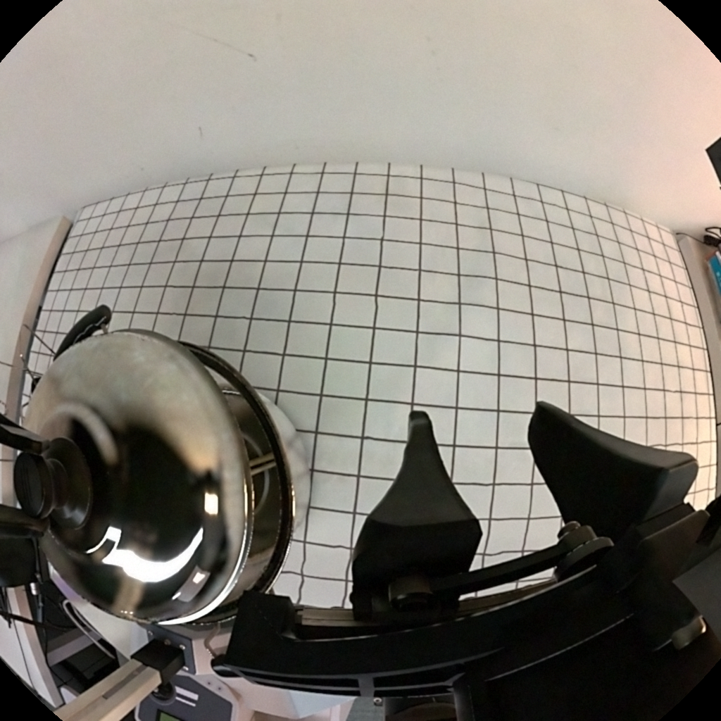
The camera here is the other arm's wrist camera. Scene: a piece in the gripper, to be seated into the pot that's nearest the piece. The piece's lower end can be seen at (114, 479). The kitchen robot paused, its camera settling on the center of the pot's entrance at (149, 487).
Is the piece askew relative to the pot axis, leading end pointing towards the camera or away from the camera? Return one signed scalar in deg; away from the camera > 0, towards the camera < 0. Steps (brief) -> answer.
If it were straight, the piece would be seen about 45° from end-on
It's seen about 44° from end-on
Its back end leans 45 - 44 = 1° towards the camera, so its leading end points away from the camera
Final answer: 1
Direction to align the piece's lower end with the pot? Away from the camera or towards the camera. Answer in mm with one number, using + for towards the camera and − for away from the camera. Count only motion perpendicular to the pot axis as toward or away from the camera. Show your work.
Leading end at (114, 479), pot at (149, 487)
Gap along the axis ≈ 25.3 mm
Pushed straight in, it lands at (136, 478)
Its miss has a component of 11.5 px away from the camera
Scale that way ≈ 0.94 px/mm
Offset = 11.5 / 0.94 = 12.2 mm
Final answer: 12.2
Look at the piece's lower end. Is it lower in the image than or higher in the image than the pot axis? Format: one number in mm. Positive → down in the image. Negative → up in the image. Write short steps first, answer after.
Leading end at (114, 479), pot at (149, 487)
Gap along the axis ≈ 25.3 mm
Pushed straight in, it lands at (136, 478)
Its miss has a component of 10.5 px up in the image
Scale that way ≈ 1.33 px/mm
Offset = 10.5 / 1.33 = 7.9 mm
Final answer: -7.9
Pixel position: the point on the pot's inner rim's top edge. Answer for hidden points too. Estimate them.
(137, 347)
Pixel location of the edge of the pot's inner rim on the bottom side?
(188, 622)
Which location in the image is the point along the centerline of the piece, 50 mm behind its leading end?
(61, 483)
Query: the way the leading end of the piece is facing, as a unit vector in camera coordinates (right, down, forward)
[0.01, 0.25, 0.97]
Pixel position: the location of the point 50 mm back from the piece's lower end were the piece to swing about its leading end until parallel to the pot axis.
(60, 482)
